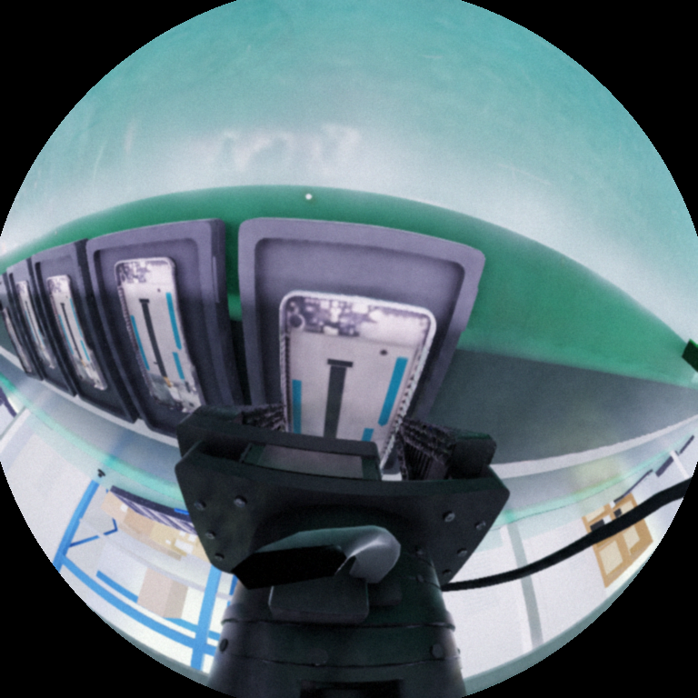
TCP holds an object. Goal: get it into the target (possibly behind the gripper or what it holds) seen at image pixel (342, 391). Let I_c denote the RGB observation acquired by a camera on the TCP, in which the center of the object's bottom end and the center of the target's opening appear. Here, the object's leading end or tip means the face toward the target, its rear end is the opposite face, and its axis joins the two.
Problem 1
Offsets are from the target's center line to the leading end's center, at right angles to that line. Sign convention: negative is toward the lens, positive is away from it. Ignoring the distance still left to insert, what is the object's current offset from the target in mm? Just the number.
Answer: -12.5
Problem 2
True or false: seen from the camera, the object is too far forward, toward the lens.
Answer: True
